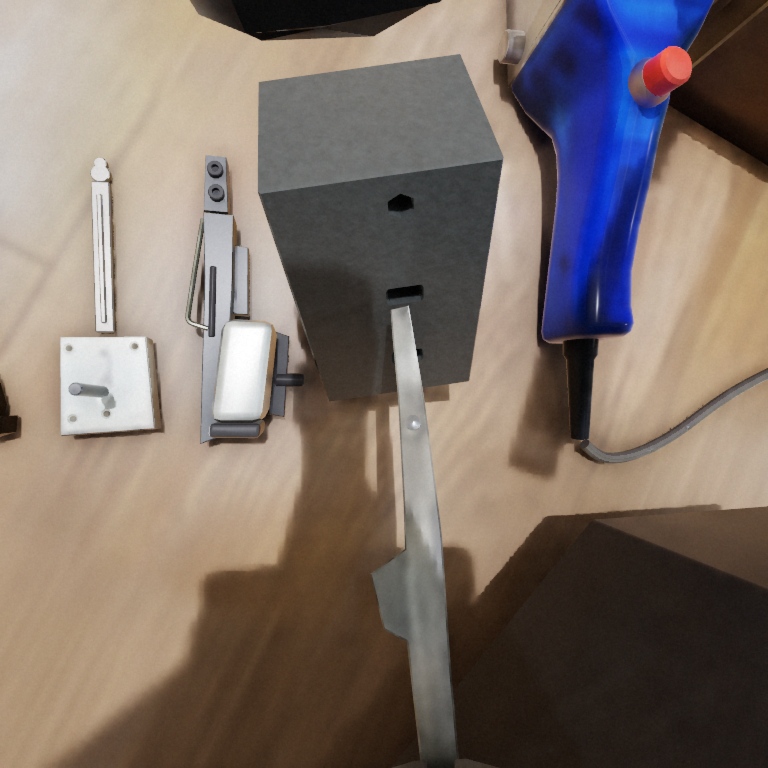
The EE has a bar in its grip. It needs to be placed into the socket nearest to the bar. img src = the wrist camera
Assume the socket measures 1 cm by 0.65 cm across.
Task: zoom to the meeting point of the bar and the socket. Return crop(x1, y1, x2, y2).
crop(320, 240, 480, 400)
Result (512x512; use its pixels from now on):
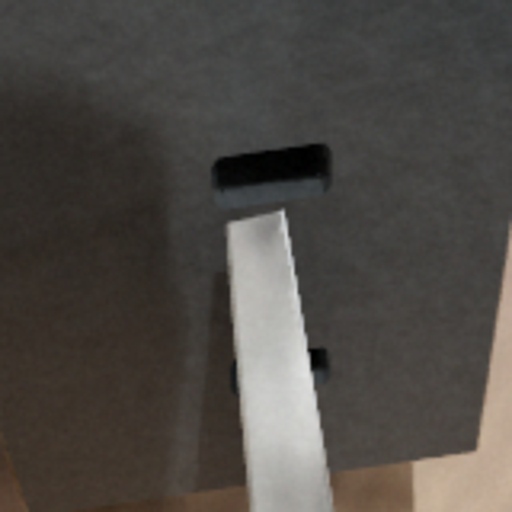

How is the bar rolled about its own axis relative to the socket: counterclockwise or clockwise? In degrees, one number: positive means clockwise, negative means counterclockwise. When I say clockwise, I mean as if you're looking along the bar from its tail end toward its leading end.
-2

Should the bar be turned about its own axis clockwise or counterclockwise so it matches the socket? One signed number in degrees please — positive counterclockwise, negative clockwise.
-2
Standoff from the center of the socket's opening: 3.9 mm
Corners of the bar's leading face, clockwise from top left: (224, 213), (284, 207), (285, 222), (226, 228)
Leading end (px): (255, 218)
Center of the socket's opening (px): (271, 176)
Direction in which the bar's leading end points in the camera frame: [-0.07, -0.91, 0.40]
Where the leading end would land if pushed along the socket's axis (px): (248, 182)

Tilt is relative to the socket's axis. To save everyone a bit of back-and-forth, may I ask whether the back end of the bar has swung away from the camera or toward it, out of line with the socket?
Away

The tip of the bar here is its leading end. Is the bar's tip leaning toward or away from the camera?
It's leaning toward the camera.
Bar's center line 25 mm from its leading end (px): (282, 498)
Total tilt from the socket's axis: 9 degrees
